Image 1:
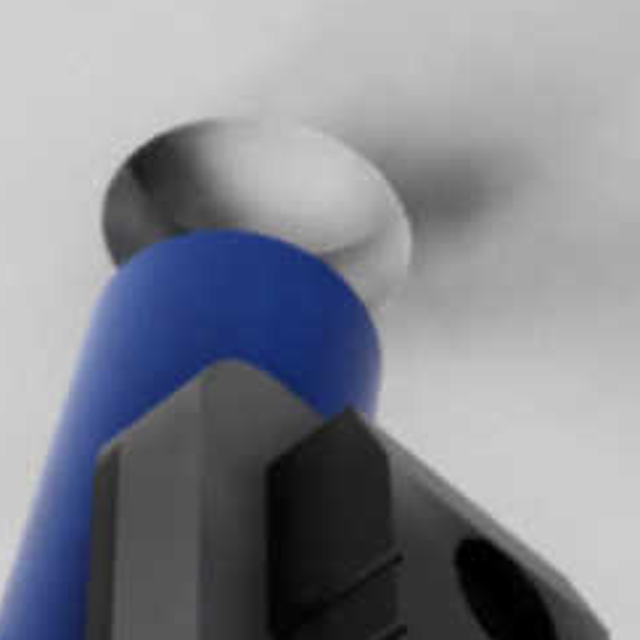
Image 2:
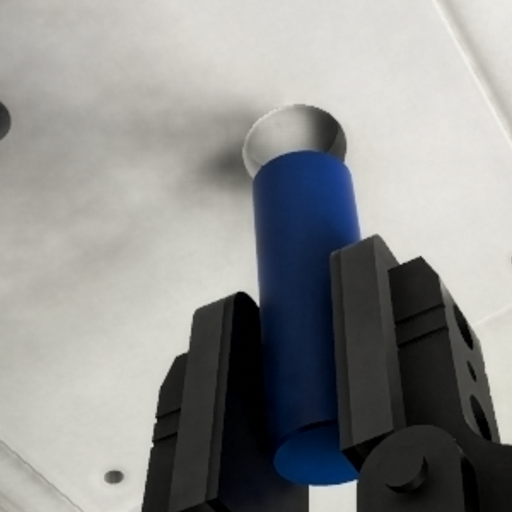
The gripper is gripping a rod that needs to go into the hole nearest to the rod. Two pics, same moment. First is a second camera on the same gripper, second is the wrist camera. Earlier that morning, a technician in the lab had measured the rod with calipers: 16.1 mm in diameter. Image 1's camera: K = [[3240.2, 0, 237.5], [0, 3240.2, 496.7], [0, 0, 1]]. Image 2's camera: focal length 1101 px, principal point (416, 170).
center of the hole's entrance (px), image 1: (255, 236)
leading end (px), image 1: (234, 355)
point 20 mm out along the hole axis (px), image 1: (210, 499)
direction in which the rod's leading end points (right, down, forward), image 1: [0.13, -0.56, 0.82]
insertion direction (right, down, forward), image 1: [0.12, -0.74, 0.66]
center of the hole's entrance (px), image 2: (295, 150)
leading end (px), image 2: (302, 184)
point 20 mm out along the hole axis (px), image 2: (312, 218)
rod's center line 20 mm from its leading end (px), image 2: (313, 281)
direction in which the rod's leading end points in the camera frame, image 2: [-0.15, -0.71, 0.69]
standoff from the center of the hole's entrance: 9.8 mm
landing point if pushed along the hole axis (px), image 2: (294, 152)
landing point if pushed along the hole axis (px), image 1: (256, 230)

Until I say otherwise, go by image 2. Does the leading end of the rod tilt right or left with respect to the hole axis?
right

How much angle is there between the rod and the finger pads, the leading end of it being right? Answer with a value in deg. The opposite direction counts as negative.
1

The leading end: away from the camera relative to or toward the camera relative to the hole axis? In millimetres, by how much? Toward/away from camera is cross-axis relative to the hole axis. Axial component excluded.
away, 0.4 mm

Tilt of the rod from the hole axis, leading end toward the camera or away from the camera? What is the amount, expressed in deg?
toward, 12°

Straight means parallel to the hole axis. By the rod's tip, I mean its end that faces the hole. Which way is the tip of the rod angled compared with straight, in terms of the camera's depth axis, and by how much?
Toward the camera, 12°

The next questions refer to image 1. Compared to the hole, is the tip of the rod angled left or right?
Right.

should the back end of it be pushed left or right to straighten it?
right
